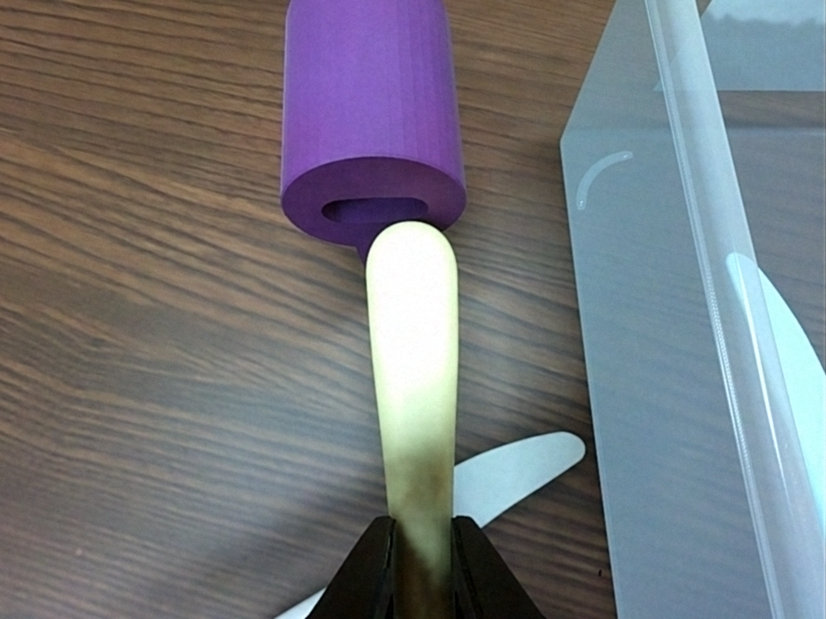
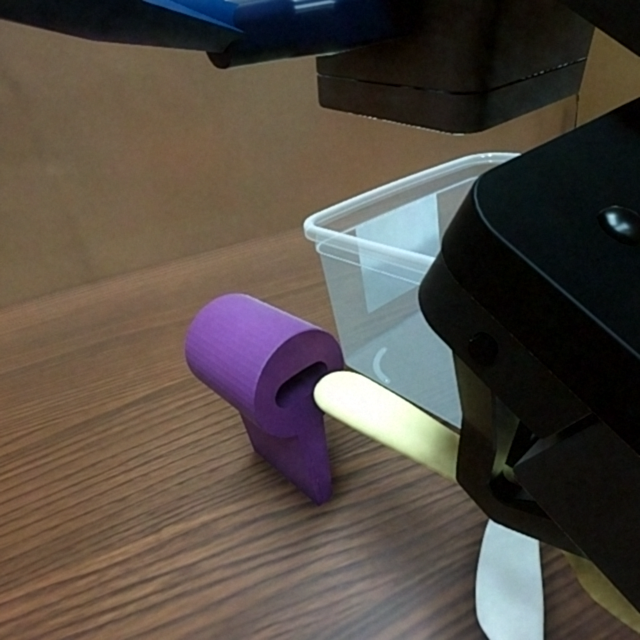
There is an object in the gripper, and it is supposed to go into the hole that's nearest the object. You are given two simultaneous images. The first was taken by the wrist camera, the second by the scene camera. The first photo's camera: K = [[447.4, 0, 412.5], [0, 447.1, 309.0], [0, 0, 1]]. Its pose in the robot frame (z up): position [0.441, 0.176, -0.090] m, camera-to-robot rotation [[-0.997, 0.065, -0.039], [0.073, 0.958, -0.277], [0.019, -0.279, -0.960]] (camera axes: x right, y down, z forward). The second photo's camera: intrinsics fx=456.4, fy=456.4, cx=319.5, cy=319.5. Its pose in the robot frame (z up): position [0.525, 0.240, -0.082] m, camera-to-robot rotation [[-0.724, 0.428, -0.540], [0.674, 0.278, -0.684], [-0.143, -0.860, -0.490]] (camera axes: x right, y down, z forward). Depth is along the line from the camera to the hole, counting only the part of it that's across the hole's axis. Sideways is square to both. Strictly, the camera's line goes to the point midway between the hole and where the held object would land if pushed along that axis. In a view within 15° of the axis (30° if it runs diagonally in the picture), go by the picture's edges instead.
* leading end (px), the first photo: (409, 223)
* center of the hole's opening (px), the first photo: (375, 210)
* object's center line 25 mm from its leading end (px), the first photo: (413, 317)
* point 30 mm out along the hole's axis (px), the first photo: (379, 326)
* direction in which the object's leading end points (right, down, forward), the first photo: [-0.05, -0.96, 0.29]
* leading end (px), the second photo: (323, 381)
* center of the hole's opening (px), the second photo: (302, 384)
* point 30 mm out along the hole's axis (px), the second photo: (357, 417)
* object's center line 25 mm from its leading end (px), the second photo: (369, 407)
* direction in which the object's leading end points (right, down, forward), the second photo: [-0.65, -0.28, 0.71]
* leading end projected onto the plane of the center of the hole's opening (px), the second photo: (319, 379)
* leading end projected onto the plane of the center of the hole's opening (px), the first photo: (408, 215)
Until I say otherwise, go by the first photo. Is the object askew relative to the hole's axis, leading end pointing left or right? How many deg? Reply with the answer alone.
0.5° right
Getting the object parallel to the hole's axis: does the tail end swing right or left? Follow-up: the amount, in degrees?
0.5° right
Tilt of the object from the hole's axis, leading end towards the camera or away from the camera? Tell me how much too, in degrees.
0.7° away
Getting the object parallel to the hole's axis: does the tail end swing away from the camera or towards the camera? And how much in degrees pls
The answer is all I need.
0.7° away
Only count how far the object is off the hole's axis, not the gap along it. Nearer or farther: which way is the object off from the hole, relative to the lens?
Farther
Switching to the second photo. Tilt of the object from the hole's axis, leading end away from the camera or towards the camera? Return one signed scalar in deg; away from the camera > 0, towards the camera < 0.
0.9
